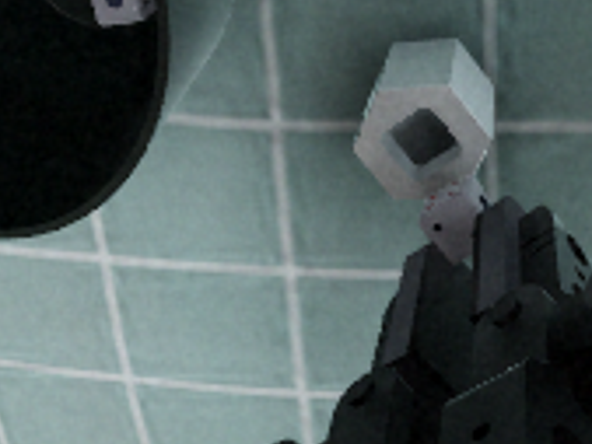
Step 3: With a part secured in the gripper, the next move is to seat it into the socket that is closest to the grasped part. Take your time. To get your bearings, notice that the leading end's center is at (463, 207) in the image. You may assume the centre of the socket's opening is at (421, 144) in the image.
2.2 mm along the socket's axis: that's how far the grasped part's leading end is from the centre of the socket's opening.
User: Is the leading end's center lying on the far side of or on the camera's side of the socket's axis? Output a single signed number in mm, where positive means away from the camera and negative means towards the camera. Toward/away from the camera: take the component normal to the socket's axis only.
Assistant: 10.8
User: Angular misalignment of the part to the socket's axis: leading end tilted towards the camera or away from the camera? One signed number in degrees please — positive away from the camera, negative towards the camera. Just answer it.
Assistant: 5
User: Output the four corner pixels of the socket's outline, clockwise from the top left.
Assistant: (376, 137), (427, 103), (466, 152), (415, 184)
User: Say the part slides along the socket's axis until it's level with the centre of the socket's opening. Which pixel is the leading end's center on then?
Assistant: (463, 202)
